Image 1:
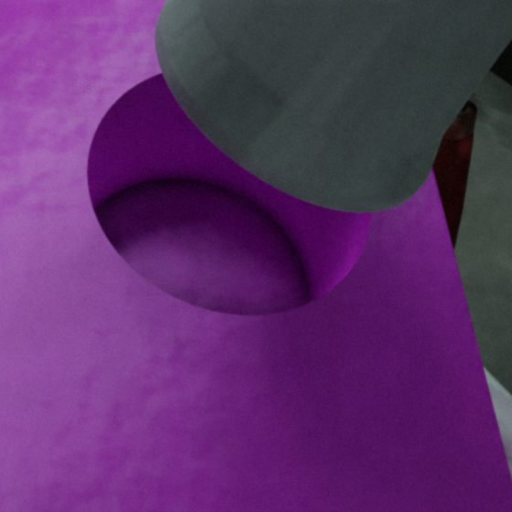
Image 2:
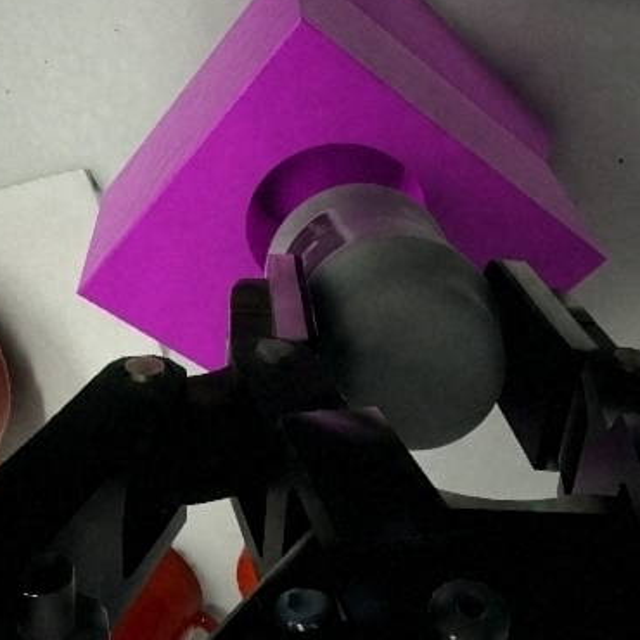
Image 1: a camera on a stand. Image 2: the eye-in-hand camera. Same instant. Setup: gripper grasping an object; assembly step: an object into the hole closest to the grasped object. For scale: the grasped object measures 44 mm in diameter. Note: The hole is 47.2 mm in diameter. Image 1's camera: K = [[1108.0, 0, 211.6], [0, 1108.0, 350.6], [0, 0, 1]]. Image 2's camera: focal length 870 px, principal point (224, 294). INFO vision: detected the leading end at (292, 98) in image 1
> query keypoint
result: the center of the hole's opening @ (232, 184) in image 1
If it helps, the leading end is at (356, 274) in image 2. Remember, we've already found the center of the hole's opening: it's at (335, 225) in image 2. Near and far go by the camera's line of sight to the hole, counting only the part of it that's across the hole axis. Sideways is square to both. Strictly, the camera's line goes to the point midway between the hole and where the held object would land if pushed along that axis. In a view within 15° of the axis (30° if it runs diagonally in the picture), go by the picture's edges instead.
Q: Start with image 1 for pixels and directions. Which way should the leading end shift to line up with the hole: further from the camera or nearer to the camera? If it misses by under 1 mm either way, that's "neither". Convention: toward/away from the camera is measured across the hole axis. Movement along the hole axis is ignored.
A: neither
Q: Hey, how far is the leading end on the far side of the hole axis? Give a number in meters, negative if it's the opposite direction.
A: -0.0001
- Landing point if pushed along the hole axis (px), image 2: (346, 222)
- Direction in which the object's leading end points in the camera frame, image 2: [0.00, -0.25, 0.97]
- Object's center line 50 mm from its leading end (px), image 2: (397, 337)
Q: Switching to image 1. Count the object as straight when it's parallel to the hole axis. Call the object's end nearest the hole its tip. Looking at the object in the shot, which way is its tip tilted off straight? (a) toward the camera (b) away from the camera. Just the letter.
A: a
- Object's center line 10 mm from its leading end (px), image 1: (329, 45)
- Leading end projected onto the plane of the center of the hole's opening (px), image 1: (249, 192)
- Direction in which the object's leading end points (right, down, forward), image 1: [-0.45, 0.57, 0.68]
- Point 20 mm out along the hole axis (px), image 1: (264, 109)
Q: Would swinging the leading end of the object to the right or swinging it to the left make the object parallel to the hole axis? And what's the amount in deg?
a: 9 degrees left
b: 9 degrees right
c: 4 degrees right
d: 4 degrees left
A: b
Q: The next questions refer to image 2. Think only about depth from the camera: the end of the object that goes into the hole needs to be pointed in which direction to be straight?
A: Toward the camera
